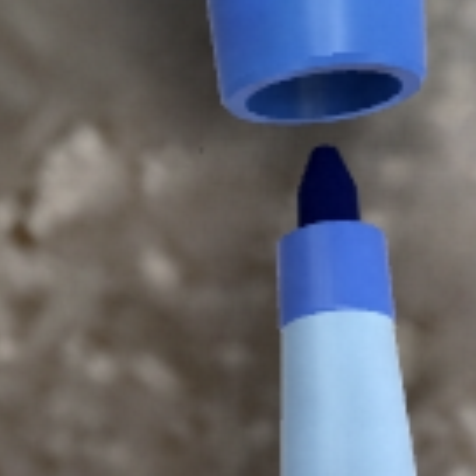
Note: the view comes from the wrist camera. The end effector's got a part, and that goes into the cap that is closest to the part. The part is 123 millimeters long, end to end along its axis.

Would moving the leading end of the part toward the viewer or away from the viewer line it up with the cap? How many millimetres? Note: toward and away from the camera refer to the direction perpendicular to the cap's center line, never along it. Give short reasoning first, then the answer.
Leading end at [323, 148], cap at [323, 97]
Gap along the axis ≈ 3.9 mm
Pushed straight in, it lands at [318, 90]
Its miss has a component of 7.2 px toward the viewer
Scale that way ≈ 4.04 px/mm
Offset = 7.2 / 4.04 = 1.8 mm
Answer: 1.8 mm away
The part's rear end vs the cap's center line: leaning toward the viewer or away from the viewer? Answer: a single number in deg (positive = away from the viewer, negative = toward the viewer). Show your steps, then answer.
If it were straight, the part would be seen about 78° from end-on
It's seen about 62° from end-on
Its rear end leans 78 - 62 = 16° toward the viewer, so its leading end points away from the viewer
Answer: -16
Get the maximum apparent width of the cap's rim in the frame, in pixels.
157
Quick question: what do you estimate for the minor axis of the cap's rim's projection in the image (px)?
44
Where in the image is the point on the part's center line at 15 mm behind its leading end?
[339, 354]
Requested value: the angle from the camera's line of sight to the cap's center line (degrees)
75
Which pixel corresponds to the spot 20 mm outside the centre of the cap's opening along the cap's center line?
[347, 375]
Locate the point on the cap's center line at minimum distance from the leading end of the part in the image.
[328, 153]
